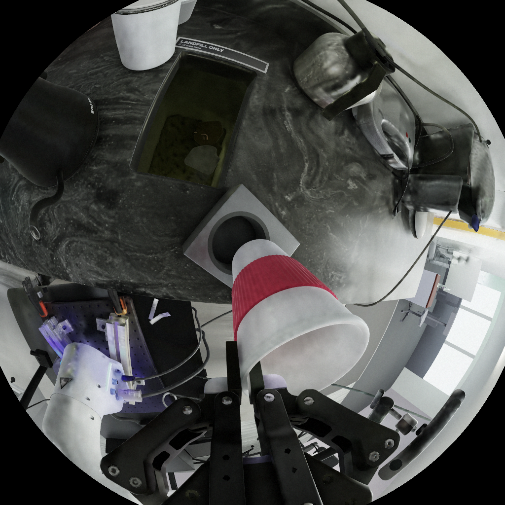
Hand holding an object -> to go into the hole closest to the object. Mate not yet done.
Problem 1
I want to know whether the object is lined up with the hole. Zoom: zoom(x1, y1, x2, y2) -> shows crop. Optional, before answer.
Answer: zoom(190, 160, 440, 410)
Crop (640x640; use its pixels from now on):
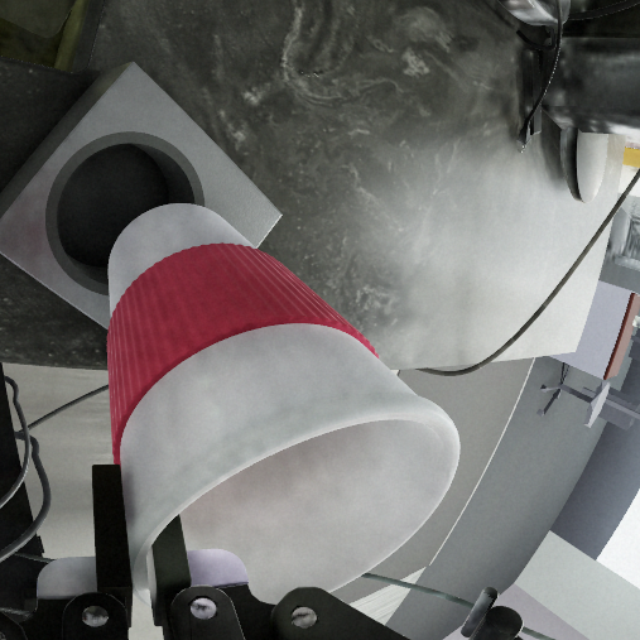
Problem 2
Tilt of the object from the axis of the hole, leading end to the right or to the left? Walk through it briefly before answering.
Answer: Leading end at (175, 266)
50 mm back along its center line: (200, 318)
If it were straight, that would be at (223, 299)
The difference has a component of 21.3 px to the left
At about 2.17 px/mm, that's 21.3 / 2.17 = 9.8 mm
Its back end leans asin(9.8 / 50) = 11° that way, so its leading end points to the right
Final answer: Right
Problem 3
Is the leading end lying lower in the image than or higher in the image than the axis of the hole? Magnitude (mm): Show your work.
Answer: Leading end at (175, 266), hole at (129, 216)
Gap along the axis ≈ 11.3 mm
Pushed straight in, it lands at (166, 260)
Its miss has a component of 47.7 px toward the bottom of the picture
Scale that way ≈ 1.91 px/mm
Offset = 47.7 / 1.91 = 25.0 mm
Final answer: Lower, 25.0 mm
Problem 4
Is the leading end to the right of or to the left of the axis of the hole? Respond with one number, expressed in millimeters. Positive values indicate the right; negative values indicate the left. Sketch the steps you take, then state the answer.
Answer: Leading end at (175, 266), hole at (129, 216)
Gap along the axis ≈ 11.3 mm
Pushed straight in, it lands at (166, 260)
Its miss has a component of 37.3 px to the right
Scale that way ≈ 1.85 px/mm
Offset = 37.3 / 1.85 = 20.2 mm
Final answer: +20.2
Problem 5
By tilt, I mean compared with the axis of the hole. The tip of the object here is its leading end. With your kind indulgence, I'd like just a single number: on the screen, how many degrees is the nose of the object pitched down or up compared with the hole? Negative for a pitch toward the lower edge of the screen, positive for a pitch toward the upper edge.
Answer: +8°
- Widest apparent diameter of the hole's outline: 145 px
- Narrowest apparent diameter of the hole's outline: 135 px
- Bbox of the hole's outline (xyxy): [57, 143, 195, 286]
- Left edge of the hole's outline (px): (57, 222)
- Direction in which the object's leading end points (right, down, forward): [-0.18, -0.37, 0.91]
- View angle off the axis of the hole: 21°
